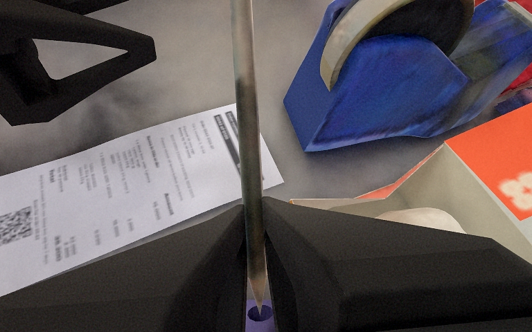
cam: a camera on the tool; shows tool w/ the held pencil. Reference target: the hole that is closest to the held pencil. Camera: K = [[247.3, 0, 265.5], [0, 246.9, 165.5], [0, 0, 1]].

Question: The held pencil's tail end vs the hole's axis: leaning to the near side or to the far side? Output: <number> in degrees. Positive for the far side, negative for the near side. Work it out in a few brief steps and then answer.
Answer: If it were straight, the held pencil would be seen about 56° from end-on
It's seen about 57° from end-on
Its tail end leans 57 - 56 = 1° to the far side, so its leading end points to the near side
Final answer: 1
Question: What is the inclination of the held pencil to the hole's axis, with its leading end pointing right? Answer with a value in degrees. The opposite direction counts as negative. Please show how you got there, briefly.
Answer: Leading end at [260, 315]
50 mm back along its center line: [252, 188]
If it were straight, that would be at [251, 189]
The difference has a component of 0.8 px right
At about 2.61 px/mm, that's 0.8 / 2.61 = 0.3 mm
Its tail end leans asin(0.3 / 50) = 0° that way
Final answer: 0
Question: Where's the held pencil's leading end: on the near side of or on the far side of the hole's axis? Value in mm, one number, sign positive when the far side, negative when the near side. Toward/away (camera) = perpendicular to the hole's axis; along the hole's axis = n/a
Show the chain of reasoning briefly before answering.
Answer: Leading end at [260, 315], hole at [260, 312]
Gap along the axis ≈ 1.1 mm
Pushed straight in, it lands at [260, 318]
Its miss has a component of 5.5 px to the near side
Scale that way ≈ 1.63 px/mm
Offset = 5.5 / 1.63 = 3.4 mm
Final answer: -3.4
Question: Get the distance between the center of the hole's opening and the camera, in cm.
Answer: 11.7 cm
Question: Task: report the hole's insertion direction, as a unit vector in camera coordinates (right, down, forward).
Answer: [0.06, 1.00, 0.05]
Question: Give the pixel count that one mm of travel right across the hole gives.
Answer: 2.5
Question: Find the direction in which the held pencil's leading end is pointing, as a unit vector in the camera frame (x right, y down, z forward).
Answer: [0.06, 1.00, 0.03]
